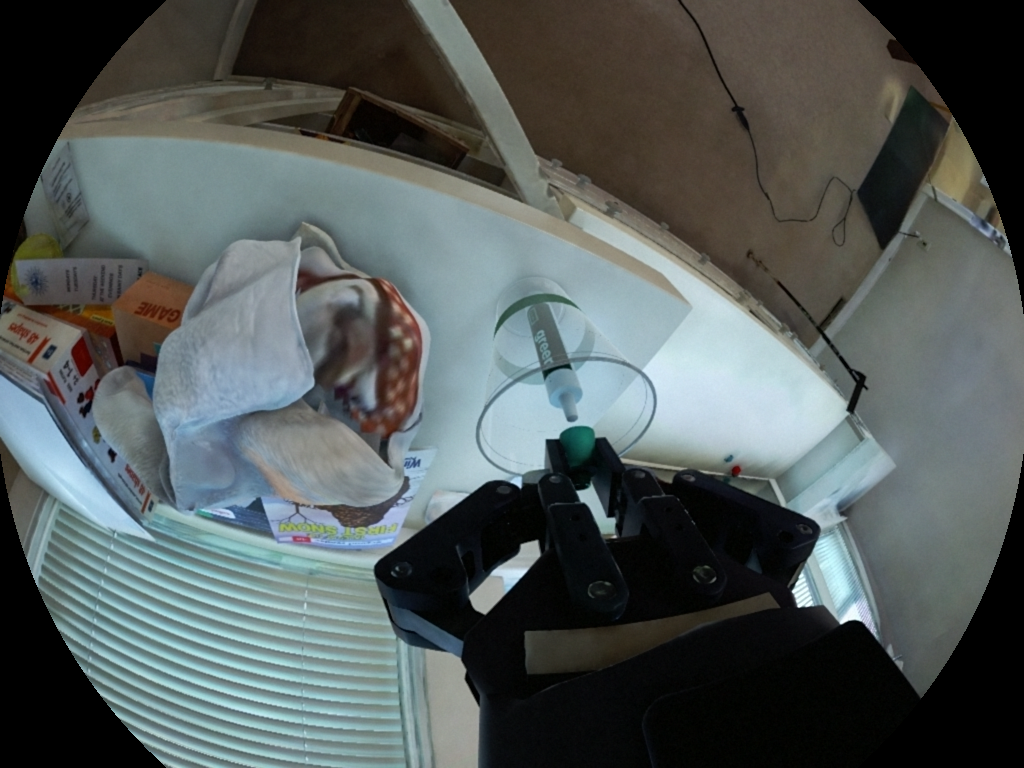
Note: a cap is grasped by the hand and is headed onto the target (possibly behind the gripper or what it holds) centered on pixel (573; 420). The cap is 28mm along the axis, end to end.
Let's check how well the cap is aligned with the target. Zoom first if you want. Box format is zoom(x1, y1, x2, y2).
zoom(530, 390, 640, 500)
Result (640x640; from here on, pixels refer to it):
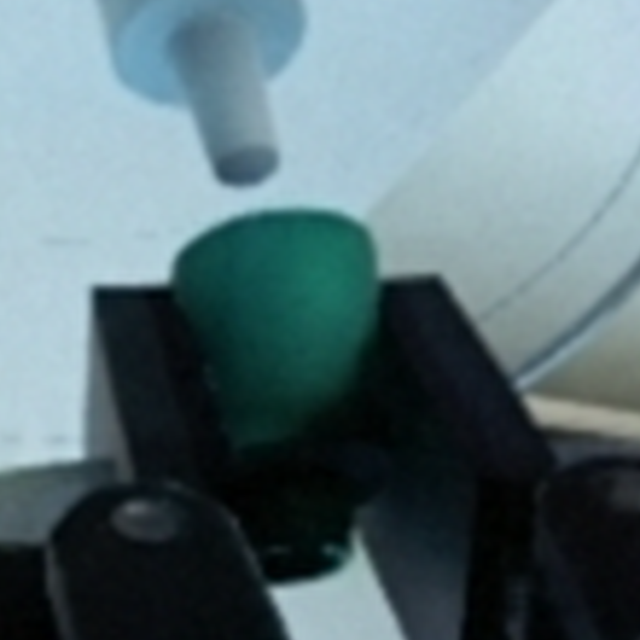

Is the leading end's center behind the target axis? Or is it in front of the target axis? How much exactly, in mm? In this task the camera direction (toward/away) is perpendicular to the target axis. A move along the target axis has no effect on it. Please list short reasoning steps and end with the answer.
Leading end at (270, 253), target at (252, 179)
Gap along the axis ≈ 4.6 mm
Pushed straight on, it lands at (257, 210)
Its miss has a component of 31.5 px away from the viewer
Scale that way ≈ 7.14 px/mm
Offset = 31.5 / 7.14 = 4.4 mm
Final answer: Behind, 4.4 mm

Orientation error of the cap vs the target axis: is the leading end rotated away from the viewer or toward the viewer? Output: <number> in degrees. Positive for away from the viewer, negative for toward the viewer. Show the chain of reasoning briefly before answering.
If it were straight, the cap would be seen about 55° from end-on
It's seen about 62° from end-on
Its back end leans 62 - 55 = 7° away from the viewer, so its leading end points toward the viewer
Final answer: -7

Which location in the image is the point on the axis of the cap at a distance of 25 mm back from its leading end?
(287, 536)

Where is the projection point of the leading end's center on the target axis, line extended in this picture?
(265, 222)

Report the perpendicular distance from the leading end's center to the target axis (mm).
4.4 mm
